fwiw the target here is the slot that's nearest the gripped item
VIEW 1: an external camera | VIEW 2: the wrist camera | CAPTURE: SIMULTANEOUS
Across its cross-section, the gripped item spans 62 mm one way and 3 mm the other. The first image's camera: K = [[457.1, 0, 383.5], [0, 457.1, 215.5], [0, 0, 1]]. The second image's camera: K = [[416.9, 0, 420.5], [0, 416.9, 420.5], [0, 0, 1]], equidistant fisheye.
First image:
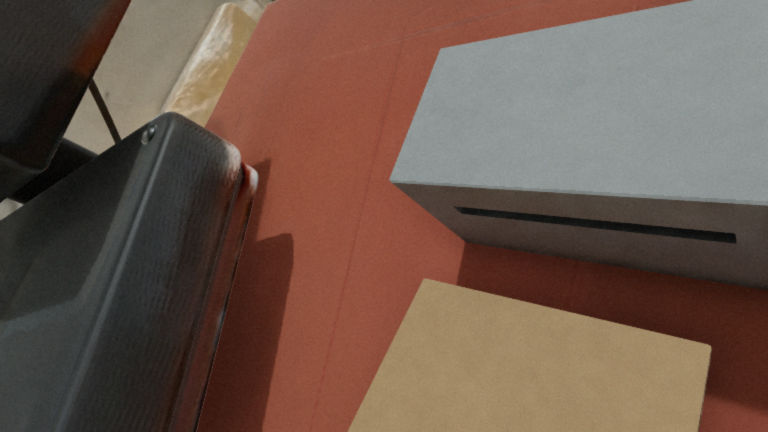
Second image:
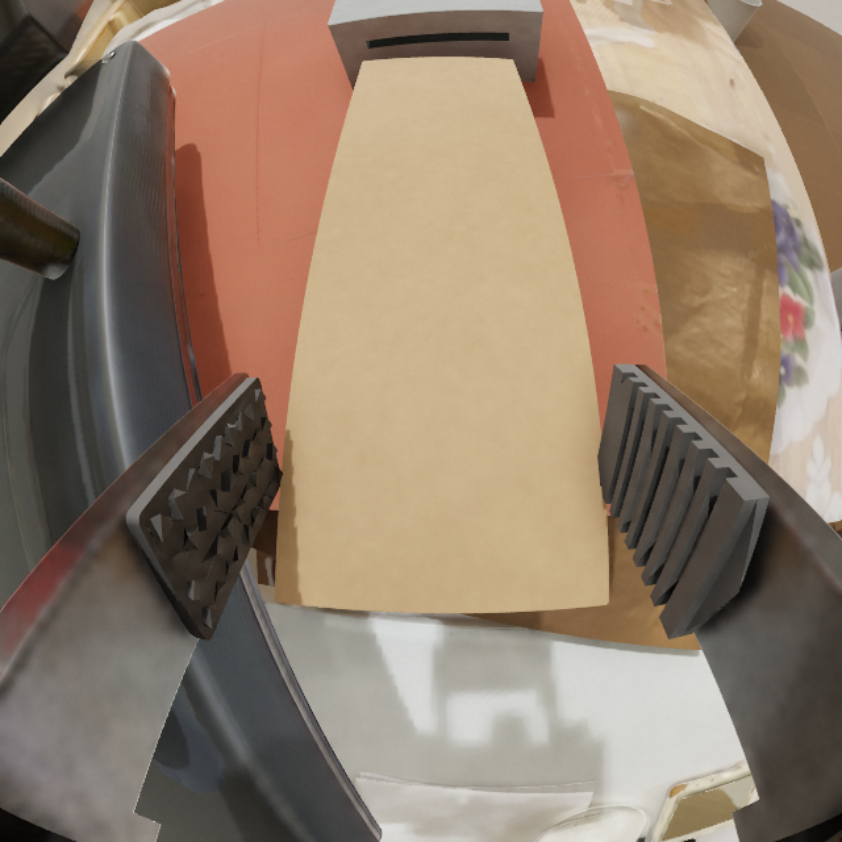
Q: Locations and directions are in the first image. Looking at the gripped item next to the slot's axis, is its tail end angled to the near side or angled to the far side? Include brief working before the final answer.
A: If it were straight, the gripped item would be seen about 80° from end-on
It's seen about 67° from end-on
Its tail end leans 80 - 67 = 13° to the near side, so its leading end points to the far side
Final answer: Near side
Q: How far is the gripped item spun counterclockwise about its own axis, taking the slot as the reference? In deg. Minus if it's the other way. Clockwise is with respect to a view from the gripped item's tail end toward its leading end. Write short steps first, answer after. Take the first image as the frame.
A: Across its leading end, its midline runs from [426, 280] to [711, 348]
Matched to the slot, that would run from [429, 285] to [711, 342]
So it's rolled about 4° clockwise
Final answer: -4
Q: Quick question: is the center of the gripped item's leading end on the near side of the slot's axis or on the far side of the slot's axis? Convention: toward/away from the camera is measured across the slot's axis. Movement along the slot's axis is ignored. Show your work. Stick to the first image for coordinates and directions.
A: The first image: leading end at [541, 308], slot at [568, 221]
The second image: leading end at [437, 59], slot at [437, 37]
Let g be the gap along the axis, d the offset away from the first image's camera, and s the offset to the right in the first image
s ≈ -0.6 mm
In the first image it looks 20.1 mm out along the axis: 0.94 g + 0.35 d = 20.1
In the second image it looks 10.3 mm out along the axis: 0.56 g + 0.79 d + 0.24 s = 10.3
Solving: g = 22.4 mm, d = -2.6 mm
Final answer: Near side
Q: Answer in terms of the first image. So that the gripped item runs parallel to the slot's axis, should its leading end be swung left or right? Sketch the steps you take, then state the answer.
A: Leading end at [541, 308]
20 mm back along its center line: [511, 393]
If it were straight, that would be at [516, 398]
The difference has a component of 6.2 px left
At about 5.17 px/mm, that's 6.2 / 5.17 = 1.2 mm
Its tail end leans asin(1.2 / 20) = 3° that way, so its leading end points right
Final answer: Left
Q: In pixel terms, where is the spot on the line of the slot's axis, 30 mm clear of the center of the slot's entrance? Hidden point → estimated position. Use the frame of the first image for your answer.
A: [535, 343]
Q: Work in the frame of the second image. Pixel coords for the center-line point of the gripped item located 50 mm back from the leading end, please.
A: [439, 114]
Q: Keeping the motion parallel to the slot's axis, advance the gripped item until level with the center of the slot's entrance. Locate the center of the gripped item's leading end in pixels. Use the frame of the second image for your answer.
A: [437, 33]
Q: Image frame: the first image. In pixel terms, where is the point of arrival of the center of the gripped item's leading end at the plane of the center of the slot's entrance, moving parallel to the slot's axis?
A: [567, 216]
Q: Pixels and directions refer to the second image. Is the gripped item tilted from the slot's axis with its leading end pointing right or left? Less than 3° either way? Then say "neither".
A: neither
